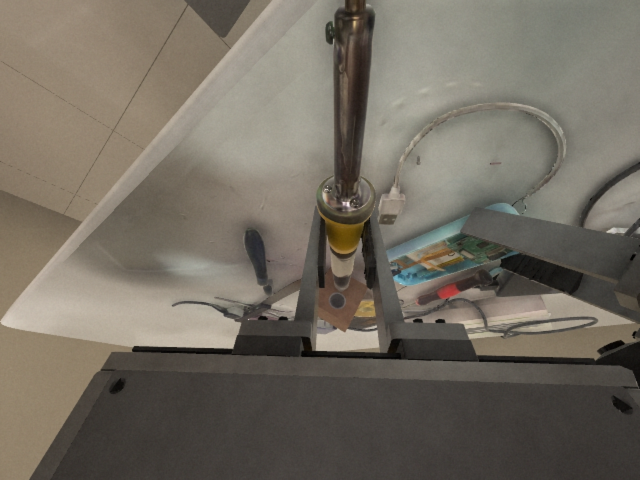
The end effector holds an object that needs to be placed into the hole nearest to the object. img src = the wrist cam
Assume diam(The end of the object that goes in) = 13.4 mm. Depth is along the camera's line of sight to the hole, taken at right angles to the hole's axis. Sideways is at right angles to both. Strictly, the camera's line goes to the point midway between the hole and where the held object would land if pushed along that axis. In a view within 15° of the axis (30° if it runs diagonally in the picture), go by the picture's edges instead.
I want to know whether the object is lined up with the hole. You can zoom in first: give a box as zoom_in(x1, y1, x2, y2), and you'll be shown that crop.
zoom_in(290, 250, 390, 350)
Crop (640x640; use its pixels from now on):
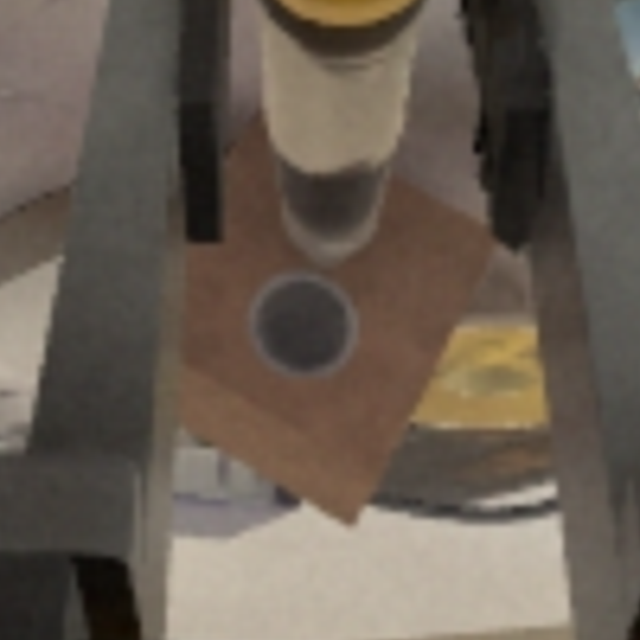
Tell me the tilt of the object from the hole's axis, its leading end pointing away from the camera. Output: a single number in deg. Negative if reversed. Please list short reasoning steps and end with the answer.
Leading end at (327, 248)
50 mm back along its center line: (334, 97)
If it were straight, that would be at (380, 95)
The difference has a component of 15.4 px closer to the camera
At about 7.13 px/mm, that's 15.4 / 7.13 = 2.2 mm
Its tail end leans asin(2.2 / 50) = 3° that way, so its leading end points farther from the camera
Answer: 3
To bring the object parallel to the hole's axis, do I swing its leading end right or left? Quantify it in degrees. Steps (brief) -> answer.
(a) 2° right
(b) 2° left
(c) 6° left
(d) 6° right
Leading end at (327, 248)
50 mm back along its center line: (334, 97)
If it were straight, that would be at (380, 95)
The difference has a component of 42.5 px left
At about 8.17 px/mm, that's 42.5 / 8.17 = 5.2 mm
Its tail end leans asin(5.2 / 50) = 6° that way, so its leading end points right
Answer: c
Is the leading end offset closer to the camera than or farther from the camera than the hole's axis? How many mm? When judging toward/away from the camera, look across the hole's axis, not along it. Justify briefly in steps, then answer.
Leading end at (327, 248), hole at (303, 324)
Gap along the axis ≈ 10.6 mm
Pushed straight in, it lands at (318, 274)
Its miss has a component of 52.6 px farther from the camera
Scale that way ≈ 6.17 px/mm
Offset = 52.6 / 6.17 = 8.5 mm
Answer: farther, 8.5 mm
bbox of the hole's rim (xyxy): [257, 280, 348, 370]
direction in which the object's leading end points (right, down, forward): [0.05, 0.54, 0.84]
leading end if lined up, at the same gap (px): (311, 300)
